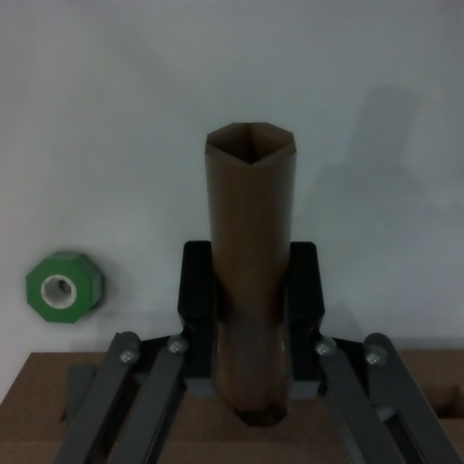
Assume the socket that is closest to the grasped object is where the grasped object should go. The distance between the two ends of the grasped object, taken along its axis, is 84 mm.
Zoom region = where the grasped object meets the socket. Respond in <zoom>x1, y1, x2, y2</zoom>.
<zoom>70, 194, 340, 464</zoom>
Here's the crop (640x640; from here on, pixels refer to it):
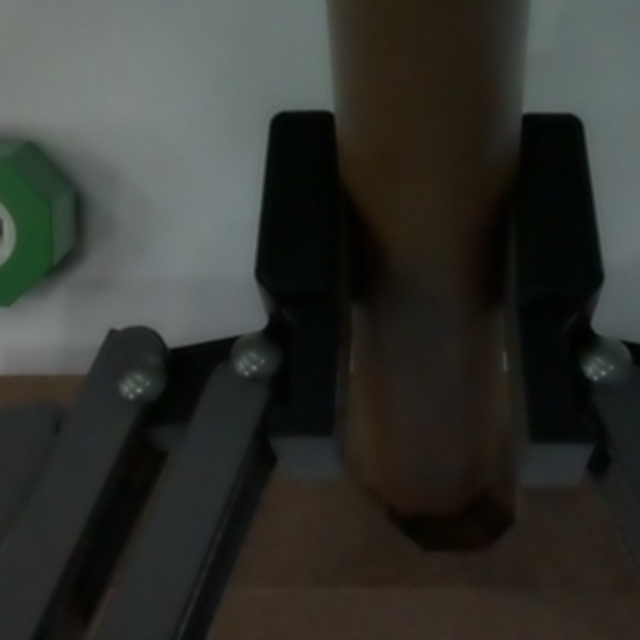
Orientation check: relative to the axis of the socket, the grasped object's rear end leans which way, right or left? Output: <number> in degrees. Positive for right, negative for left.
0.6
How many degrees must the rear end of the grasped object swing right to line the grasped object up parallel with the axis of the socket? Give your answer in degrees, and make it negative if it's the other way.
-0.6
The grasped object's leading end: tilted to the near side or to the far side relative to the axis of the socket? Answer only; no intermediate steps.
Far side
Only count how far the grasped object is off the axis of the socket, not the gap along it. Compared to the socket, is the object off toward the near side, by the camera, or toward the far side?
Toward the far side, 2 mm.
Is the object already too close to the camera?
No
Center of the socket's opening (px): (452, 493)
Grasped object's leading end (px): (428, 453)
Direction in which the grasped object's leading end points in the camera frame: [0.03, 0.77, 0.64]
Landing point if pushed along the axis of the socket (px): (428, 482)
